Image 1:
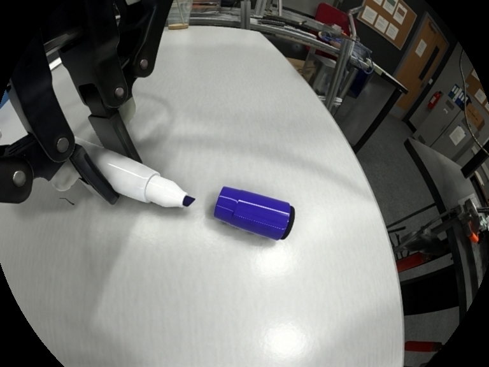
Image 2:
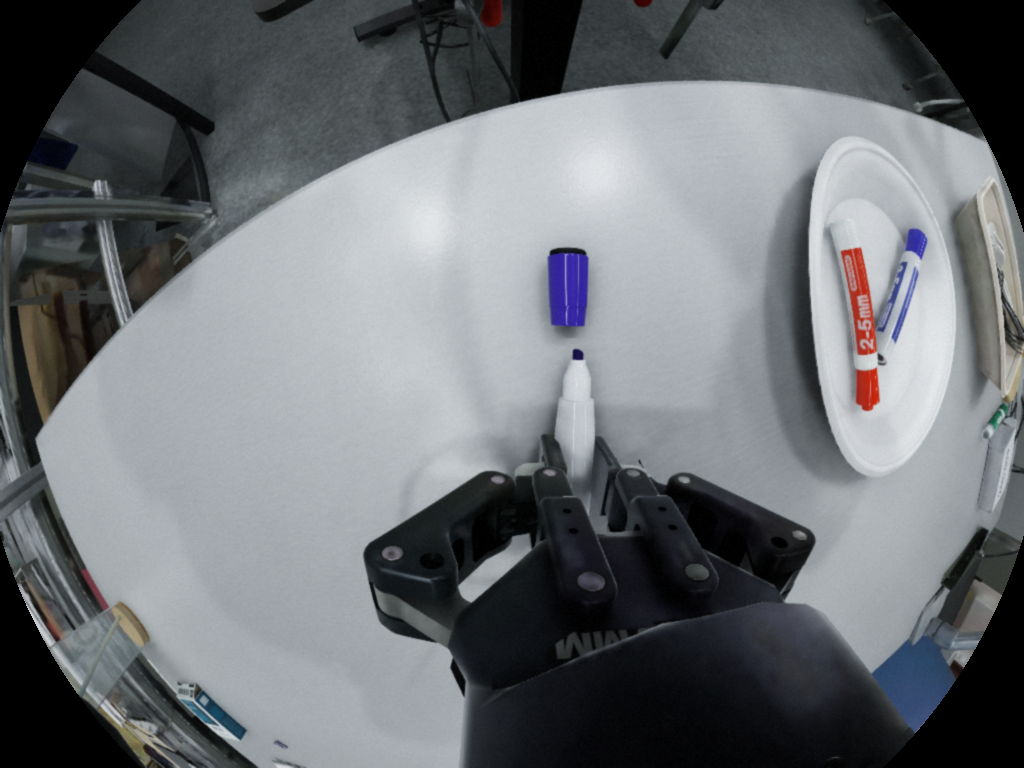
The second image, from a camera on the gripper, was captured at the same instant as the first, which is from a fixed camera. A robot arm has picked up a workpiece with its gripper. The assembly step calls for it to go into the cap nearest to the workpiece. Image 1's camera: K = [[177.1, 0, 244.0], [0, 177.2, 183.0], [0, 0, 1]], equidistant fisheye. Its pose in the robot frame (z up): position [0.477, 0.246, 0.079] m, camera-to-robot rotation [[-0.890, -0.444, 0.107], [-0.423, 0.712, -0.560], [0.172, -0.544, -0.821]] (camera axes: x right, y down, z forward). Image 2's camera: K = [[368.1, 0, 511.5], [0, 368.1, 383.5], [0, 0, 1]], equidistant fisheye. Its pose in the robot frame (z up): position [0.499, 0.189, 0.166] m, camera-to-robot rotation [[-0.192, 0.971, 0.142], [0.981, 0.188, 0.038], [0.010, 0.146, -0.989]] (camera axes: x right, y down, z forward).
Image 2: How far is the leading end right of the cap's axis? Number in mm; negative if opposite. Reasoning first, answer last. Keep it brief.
Leading end at (577, 348), cap at (567, 325)
Gap along the axis ≈ 9.7 mm
Pushed straight in, it lands at (577, 326)
Its miss has a component of 10.0 px right
Scale that way ≈ 2.34 px/mm
Offset = 10.0 / 2.34 = 4.3 mm
=> 4.3

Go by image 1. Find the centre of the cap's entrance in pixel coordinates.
(218, 201)

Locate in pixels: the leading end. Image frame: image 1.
(194, 202)

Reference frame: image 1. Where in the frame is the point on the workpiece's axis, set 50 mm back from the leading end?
(111, 168)

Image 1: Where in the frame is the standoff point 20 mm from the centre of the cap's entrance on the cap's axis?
(178, 187)

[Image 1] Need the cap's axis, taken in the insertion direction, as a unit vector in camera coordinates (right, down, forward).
[0.95, 0.31, 0.00]

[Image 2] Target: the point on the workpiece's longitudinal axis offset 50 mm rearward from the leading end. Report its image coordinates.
(572, 460)

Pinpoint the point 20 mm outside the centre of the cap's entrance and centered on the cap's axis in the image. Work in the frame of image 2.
(566, 372)

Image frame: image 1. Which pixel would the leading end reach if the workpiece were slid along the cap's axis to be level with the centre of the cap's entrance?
(215, 209)
